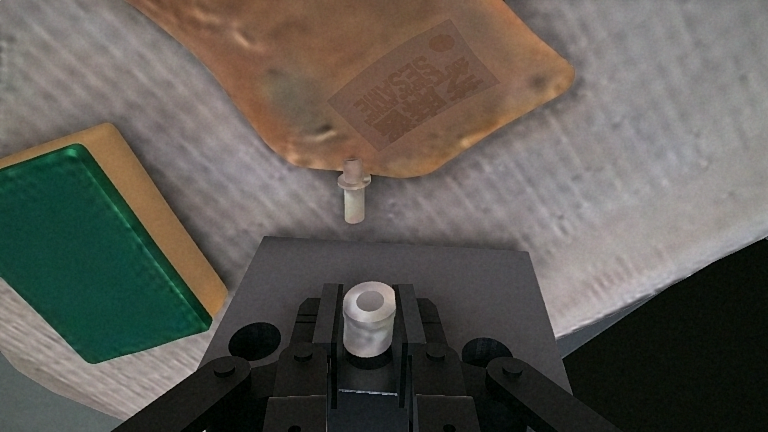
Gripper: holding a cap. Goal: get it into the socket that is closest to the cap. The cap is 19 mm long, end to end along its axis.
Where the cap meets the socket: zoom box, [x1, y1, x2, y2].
[260, 240, 420, 400]
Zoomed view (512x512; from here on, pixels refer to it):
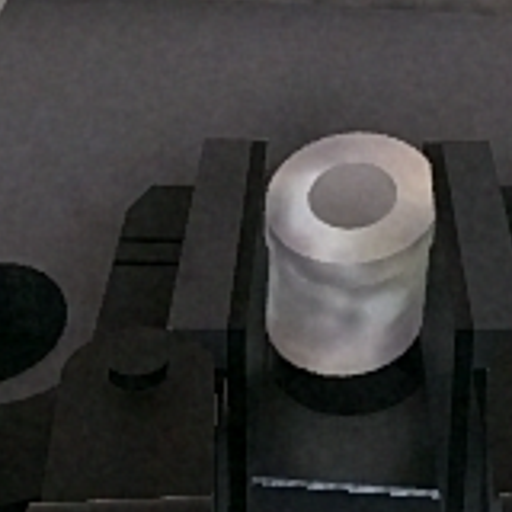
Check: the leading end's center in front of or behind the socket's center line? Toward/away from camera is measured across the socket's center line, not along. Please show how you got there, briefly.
Leading end at [341, 321], socket at [350, 348]
Gap along the axis ≈ 8.1 mm
Pushed straight in, it lands at [340, 374]
Its miss has a component of 26.3 px toward the viewer
Scale that way ≈ 7.0 px/mm
Offset = 26.3 / 7.0 = 3.8 mm
Final answer: In front
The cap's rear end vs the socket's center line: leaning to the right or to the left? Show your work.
Leading end at [341, 321]
10 mm back along its center line: [346, 254]
If it were straight, that would be at [341, 252]
The difference has a component of 5.1 px to the right
At about 9.78 px/mm, that's 5.1 / 9.78 = 0.5 mm
Its rear end leans asin(0.5 / 10) = 3° that way, so its leading end points to the left
Final answer: Right
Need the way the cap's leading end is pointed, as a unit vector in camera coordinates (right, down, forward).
[-0.07, 0.83, 0.55]
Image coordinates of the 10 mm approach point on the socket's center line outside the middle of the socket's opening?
[351, 282]
